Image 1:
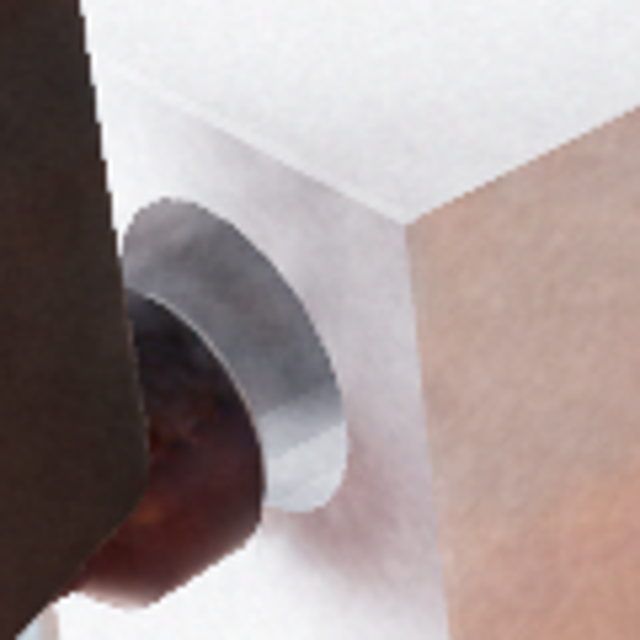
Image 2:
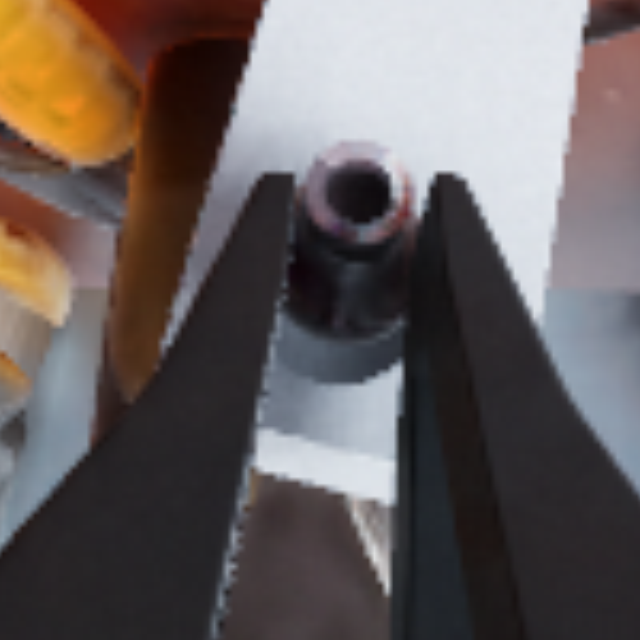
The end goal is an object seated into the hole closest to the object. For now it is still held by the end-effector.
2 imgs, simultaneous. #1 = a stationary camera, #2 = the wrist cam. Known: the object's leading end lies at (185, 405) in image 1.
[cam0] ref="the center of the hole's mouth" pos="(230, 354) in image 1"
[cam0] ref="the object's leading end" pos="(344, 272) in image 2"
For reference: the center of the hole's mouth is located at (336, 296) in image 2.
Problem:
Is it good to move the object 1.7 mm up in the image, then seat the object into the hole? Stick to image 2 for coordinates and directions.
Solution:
Not yet. That move goes the wrong way. Shift the object 1.7 mm down in the image. Then slide it straight in.
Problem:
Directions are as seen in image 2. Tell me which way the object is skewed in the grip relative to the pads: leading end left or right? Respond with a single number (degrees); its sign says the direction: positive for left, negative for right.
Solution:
-1.3
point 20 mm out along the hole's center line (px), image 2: (351, 243)
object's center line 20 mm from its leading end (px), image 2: (361, 208)
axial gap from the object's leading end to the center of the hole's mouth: 3.2 mm
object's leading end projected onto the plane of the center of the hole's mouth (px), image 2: (342, 280)
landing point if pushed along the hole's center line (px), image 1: (231, 380)
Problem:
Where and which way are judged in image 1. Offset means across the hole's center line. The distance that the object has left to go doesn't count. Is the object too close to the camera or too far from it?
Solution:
Too far
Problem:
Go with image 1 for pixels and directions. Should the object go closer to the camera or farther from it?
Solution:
Closer
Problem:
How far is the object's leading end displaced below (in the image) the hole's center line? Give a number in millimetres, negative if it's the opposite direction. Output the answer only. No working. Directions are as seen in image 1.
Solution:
1.3
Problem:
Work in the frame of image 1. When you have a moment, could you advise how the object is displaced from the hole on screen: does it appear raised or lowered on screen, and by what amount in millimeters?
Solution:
Lowered, 1.3 mm
